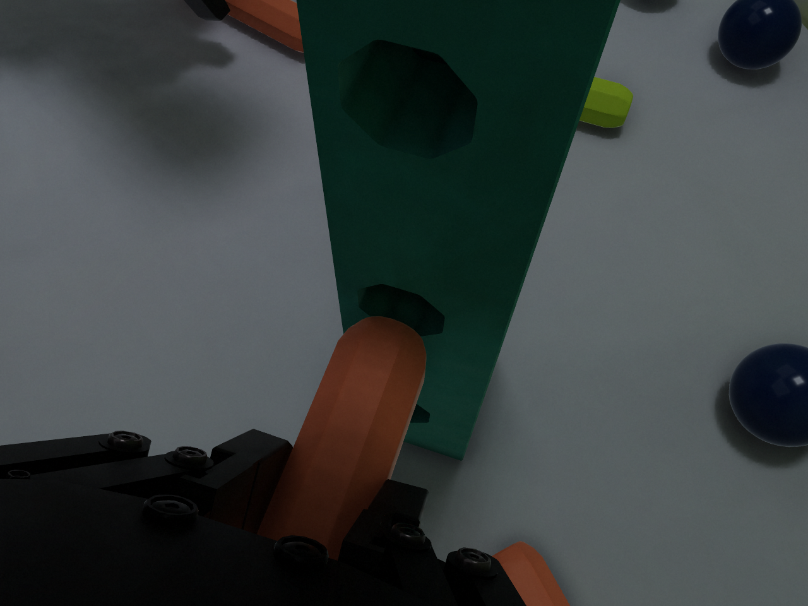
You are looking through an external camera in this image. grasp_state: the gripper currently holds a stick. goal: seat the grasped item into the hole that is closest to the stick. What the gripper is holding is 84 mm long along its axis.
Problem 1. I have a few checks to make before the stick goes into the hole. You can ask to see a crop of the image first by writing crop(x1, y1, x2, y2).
crop(220, 210, 580, 570)
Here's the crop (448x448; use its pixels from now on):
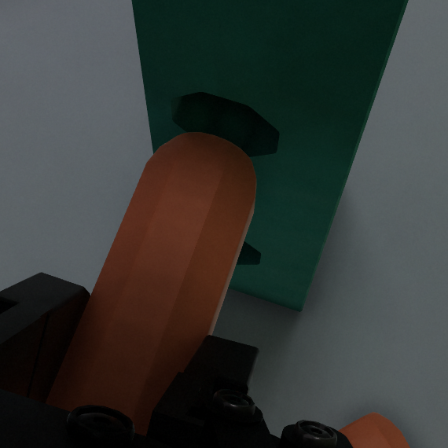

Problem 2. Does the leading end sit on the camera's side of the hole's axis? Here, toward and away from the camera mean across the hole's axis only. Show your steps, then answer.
Leading end at [214, 152], hole at [224, 126]
Gap along the axis ≈ 6.6 mm
Pushed straight in, it lands at [226, 120]
Its miss has a component of 6.9 px towards the camera
Scale that way ≈ 2.57 px/mm
Offset = 6.9 / 2.57 = 2.7 mm
Answer: Yes
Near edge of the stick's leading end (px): [221, 134]
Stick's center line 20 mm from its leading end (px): [173, 259]
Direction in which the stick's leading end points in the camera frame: [0.32, -0.83, 0.45]
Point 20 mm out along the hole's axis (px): [185, 227]
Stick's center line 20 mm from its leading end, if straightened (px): [173, 259]
